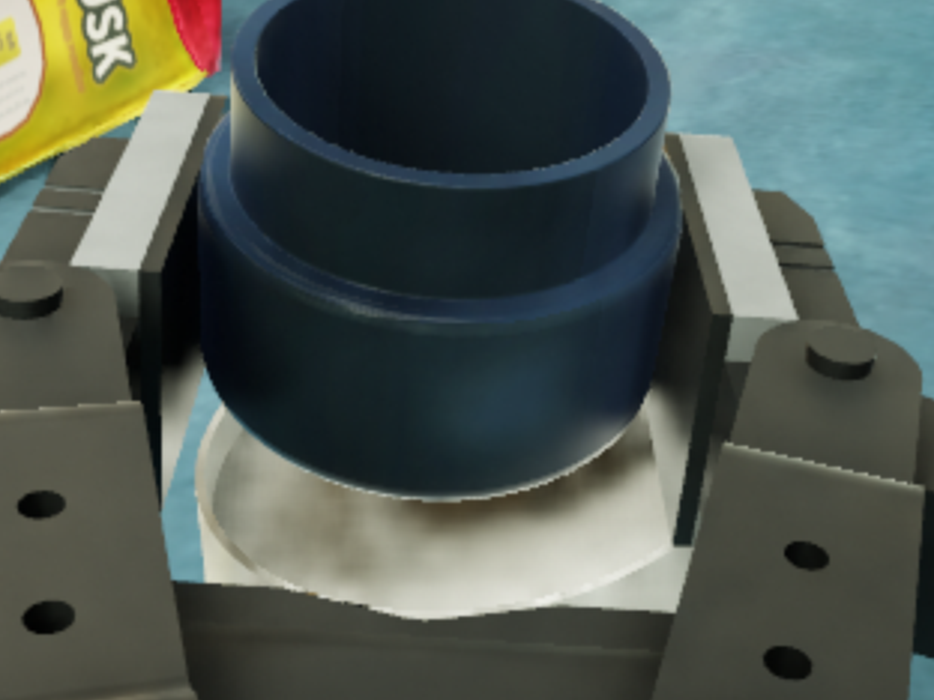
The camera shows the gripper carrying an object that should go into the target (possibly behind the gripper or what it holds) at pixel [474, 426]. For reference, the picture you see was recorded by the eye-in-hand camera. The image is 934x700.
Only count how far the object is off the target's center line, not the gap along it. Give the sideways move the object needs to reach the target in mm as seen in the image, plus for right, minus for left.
+3.2 mm

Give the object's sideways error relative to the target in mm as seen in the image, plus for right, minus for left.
-3.2 mm

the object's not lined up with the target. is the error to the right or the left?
to the left

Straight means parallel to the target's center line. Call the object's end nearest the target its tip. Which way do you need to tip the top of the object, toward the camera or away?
away

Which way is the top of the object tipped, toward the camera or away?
toward

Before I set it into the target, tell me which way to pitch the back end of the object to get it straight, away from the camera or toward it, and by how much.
Away from the camera by 9°

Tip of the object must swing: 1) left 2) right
2
